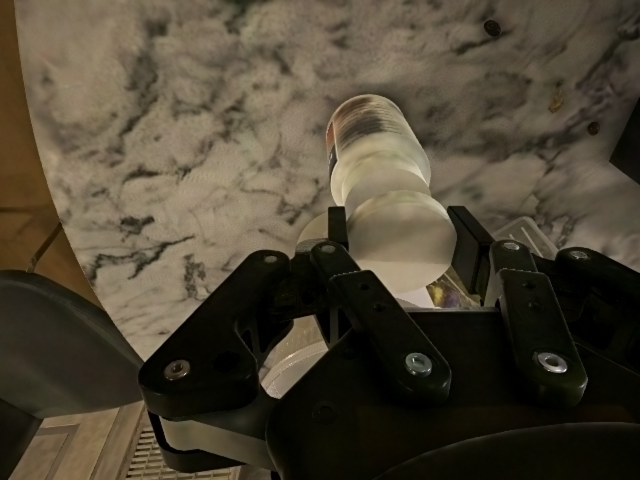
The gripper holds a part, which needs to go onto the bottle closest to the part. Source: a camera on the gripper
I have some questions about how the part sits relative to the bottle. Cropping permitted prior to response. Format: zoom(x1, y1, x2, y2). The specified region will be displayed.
zoom(290, 130, 490, 330)
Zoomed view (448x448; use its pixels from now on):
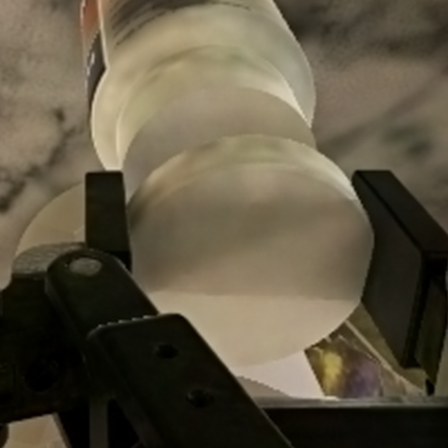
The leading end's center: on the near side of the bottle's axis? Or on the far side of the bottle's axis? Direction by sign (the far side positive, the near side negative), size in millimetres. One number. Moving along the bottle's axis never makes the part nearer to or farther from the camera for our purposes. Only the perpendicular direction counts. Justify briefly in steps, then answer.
Leading end at (236,242), bottle at (218,175)
Gap along the axis ≈ 19.6 mm
Pushed straight on, it lands at (220,186)
Its miss has a component of 11.8 px to the far side
Scale that way ≈ 3.95 px/mm
Offset = 11.8 / 3.95 = 3.0 mm
=> 3.0
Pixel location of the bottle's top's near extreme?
(194,90)
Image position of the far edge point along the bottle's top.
(239,249)
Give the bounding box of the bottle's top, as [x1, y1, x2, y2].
[120, 85, 316, 253]
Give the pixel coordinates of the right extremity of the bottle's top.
(317,146)
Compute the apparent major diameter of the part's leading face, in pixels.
248
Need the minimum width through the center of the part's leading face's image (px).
196
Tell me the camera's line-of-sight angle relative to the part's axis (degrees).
37
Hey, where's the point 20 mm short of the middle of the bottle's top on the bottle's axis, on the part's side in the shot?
(234,231)
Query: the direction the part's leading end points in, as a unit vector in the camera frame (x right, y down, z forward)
[-0.01, -0.58, 0.82]
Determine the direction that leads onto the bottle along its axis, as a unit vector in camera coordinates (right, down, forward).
[-0.01, -0.60, 0.80]
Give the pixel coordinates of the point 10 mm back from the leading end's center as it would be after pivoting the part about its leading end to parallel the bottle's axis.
(246,274)
